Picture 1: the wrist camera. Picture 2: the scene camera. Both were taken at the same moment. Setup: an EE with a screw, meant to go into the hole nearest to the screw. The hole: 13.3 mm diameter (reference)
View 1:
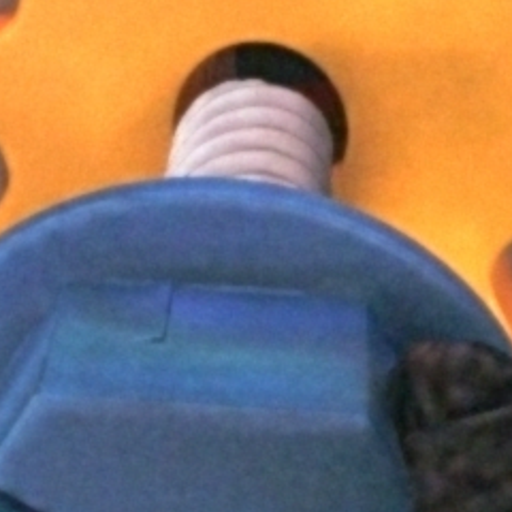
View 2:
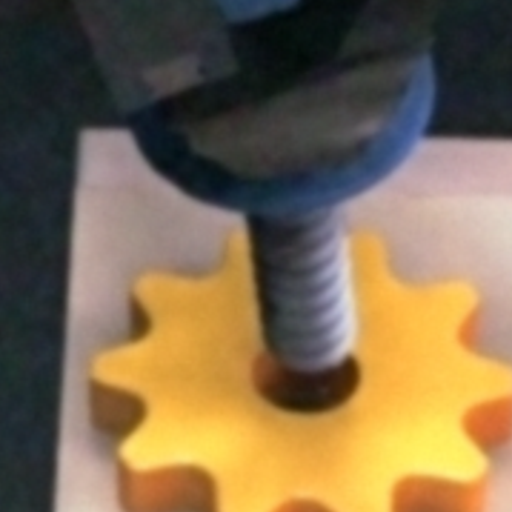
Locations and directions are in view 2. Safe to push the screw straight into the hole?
No. Swing the screw's back end 6.0 degrees to the right and 9.0 degrees further from the camera, pivoting on its leading end. Then guide it straight in.
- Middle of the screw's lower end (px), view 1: [244, 152]
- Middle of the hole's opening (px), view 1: [259, 130]
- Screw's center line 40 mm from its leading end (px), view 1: [208, 429]
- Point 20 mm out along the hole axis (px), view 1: [195, 215]
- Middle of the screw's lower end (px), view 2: [308, 339]
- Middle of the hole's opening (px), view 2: [305, 373]
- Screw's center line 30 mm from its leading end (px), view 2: [289, 185]
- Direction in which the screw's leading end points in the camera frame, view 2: [0.08, 0.54, 0.84]
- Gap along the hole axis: 6.3 mm
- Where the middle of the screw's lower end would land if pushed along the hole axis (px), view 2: [306, 375]
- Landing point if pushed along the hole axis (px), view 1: [263, 128]
